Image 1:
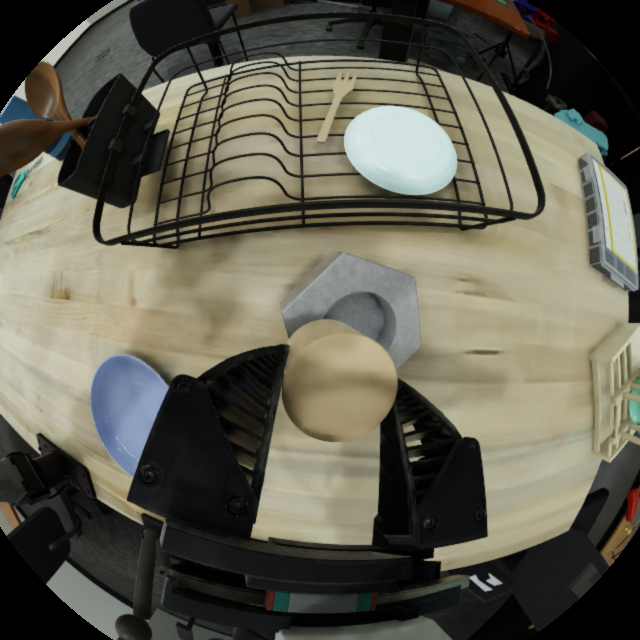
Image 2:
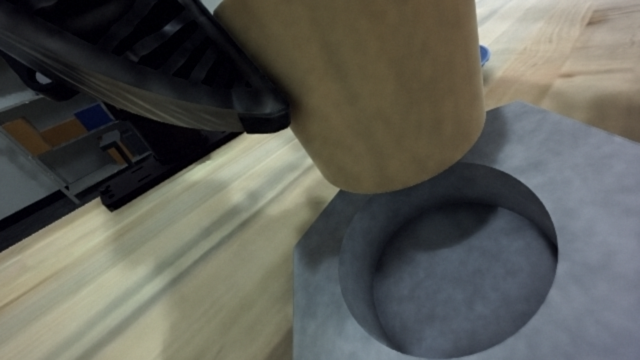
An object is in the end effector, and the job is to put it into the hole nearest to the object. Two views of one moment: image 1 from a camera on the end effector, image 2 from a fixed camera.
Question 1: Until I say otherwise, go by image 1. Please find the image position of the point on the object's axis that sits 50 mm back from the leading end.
(339, 387)
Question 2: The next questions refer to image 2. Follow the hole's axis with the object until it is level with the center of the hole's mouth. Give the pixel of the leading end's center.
(413, 165)
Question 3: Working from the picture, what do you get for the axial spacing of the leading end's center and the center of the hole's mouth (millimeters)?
18 mm
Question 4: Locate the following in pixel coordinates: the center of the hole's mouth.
(419, 238)
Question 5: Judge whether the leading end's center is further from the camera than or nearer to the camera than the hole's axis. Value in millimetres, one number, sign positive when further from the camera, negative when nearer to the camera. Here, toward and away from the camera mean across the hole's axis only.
31
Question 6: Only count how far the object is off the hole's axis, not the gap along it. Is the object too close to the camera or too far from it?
Too far
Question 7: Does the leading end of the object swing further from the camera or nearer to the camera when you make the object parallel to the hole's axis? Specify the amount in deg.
Nearer, 6.0 deg
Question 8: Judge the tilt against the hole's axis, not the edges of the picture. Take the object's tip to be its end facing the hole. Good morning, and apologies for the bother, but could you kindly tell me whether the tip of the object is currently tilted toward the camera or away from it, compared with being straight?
Away
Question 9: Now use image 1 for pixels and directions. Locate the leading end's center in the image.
(324, 361)
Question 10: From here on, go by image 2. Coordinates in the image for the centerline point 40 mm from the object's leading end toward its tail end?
(344, 16)
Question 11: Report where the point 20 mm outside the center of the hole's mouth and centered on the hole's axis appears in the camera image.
(386, 199)
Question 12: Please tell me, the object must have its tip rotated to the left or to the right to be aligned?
To the right.
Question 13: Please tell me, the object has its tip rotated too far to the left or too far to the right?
Too far to the left.
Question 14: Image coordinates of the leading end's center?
(390, 132)
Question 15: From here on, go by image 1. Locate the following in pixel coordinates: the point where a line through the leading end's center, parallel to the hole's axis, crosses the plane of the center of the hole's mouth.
(319, 350)
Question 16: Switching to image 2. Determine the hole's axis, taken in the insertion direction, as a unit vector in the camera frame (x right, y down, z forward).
[0.63, 0.62, 0.47]
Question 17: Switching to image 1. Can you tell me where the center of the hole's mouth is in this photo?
(359, 331)
